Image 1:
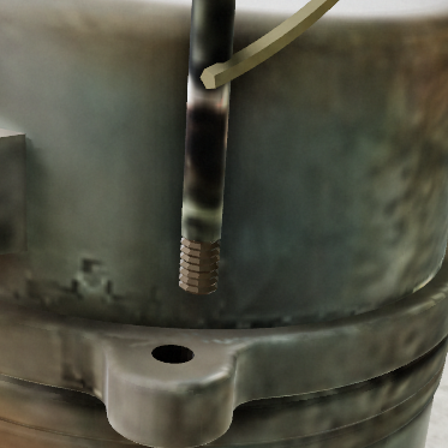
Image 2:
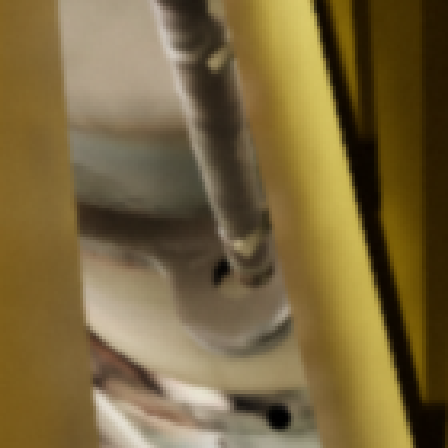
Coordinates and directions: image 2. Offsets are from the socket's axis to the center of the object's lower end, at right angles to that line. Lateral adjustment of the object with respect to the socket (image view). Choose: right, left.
Left
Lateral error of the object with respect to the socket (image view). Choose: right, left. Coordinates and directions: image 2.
Right
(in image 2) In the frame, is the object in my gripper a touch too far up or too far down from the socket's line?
down
